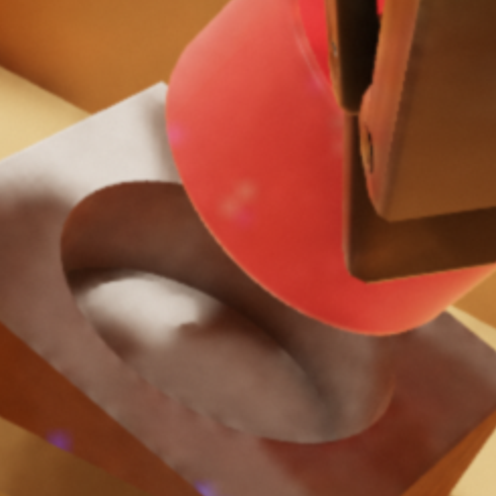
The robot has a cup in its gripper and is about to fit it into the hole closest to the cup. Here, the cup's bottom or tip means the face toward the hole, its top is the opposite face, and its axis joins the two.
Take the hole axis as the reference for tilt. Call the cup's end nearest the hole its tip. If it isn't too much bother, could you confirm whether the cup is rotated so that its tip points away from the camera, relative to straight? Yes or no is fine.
Yes

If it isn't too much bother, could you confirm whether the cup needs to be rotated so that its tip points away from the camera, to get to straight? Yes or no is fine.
No

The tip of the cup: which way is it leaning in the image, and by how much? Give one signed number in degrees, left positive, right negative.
13°

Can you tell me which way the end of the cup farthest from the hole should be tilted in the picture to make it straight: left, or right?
Left

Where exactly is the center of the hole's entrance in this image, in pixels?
(230, 305)

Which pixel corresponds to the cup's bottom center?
(304, 186)

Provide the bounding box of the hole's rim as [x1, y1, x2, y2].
[60, 180, 394, 442]

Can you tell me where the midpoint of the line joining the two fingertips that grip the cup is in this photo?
(381, 120)

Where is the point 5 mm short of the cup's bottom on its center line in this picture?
(325, 167)

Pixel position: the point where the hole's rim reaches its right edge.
(389, 402)

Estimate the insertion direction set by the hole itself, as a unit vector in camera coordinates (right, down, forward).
[-0.44, 0.75, 0.49]

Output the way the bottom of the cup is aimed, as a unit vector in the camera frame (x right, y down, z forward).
[-0.59, 0.56, 0.58]

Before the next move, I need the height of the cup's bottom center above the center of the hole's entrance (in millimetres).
24

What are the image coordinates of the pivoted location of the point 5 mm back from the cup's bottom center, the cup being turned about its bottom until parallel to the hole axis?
(320, 161)

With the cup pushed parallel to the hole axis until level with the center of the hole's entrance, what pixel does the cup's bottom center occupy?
(231, 306)
